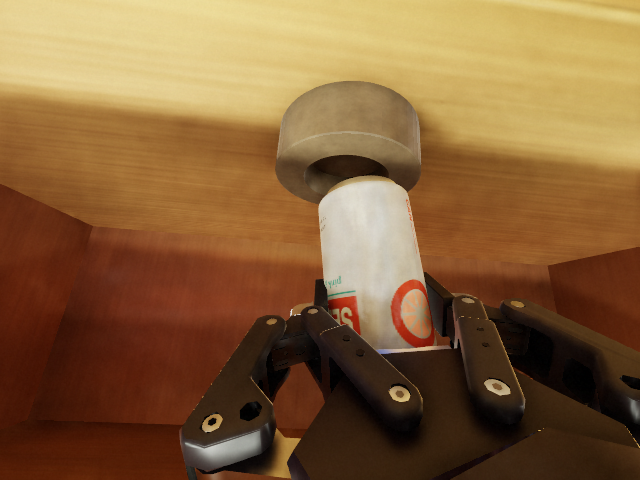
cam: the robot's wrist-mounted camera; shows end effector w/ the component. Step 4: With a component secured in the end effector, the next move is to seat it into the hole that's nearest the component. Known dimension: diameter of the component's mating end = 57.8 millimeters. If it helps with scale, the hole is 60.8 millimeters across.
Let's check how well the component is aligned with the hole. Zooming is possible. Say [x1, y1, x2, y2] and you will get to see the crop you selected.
[200, 60, 510, 370]
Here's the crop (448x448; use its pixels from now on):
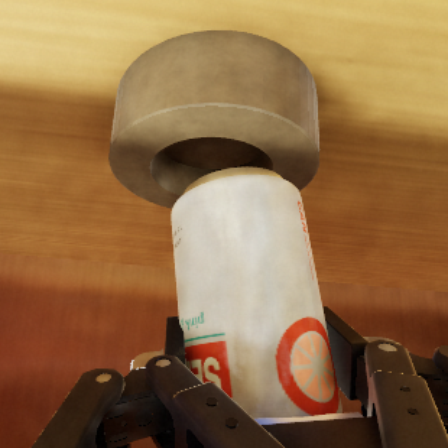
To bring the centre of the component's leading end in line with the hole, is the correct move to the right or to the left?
left
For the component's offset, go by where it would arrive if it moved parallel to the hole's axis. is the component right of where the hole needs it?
yes
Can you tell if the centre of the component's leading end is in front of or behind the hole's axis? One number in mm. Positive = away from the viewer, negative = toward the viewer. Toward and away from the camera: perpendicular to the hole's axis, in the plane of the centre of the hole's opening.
-9.6
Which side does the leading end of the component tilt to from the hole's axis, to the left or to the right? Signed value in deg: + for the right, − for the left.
-8
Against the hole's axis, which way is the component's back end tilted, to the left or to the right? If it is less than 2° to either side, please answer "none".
right
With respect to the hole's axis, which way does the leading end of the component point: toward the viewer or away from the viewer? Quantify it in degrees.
0°
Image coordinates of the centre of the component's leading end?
[232, 193]
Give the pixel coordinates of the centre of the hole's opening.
[210, 173]
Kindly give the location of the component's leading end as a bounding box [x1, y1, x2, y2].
[181, 165, 284, 214]
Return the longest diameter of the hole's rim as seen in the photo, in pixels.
124 px
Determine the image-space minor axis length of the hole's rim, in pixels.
63 px
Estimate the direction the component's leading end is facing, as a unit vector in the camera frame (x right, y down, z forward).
[-0.07, -0.95, 0.30]
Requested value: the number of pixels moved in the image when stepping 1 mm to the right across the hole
2.0
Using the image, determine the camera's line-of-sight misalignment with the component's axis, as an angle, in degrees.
63°
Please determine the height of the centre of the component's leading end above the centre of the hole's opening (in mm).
15.5 mm
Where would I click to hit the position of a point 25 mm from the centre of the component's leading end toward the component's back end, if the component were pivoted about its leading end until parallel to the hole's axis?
[231, 244]
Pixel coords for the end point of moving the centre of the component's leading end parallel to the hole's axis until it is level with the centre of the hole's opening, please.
[233, 163]
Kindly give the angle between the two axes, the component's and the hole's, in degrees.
8°
